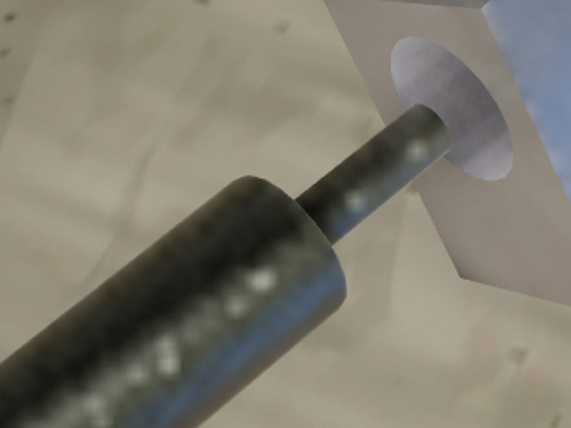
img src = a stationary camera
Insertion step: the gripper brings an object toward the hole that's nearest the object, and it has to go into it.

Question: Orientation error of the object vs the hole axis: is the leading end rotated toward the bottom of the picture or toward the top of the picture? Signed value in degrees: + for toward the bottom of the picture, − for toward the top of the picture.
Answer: -1
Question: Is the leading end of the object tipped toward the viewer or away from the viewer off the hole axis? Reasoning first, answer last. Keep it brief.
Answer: Leading end at (433, 126)
50 mm back along its center line: (151, 354)
If it were straight, that would be at (152, 345)
The difference has a component of 7.2 px away from the viewer
At about 2.34 px/mm, that's 7.2 / 2.34 = 3.1 mm
Its rear end leans asin(3.1 / 50) = 4° that way, so its leading end points toward the viewer
Answer: Toward
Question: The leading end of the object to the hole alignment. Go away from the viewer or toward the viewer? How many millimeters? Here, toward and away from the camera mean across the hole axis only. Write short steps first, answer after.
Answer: Leading end at (433, 126), hole at (451, 109)
Gap along the axis ≈ 3.7 mm
Pushed straight in, it lands at (451, 111)
Its miss has a component of 0.4 px away from the viewer
Scale that way ≈ 3.33 px/mm
Offset = 0.4 / 3.33 = 0.1 mm
Answer: Toward, 0.1 mm
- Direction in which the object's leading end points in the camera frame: [0.70, -0.57, 0.42]
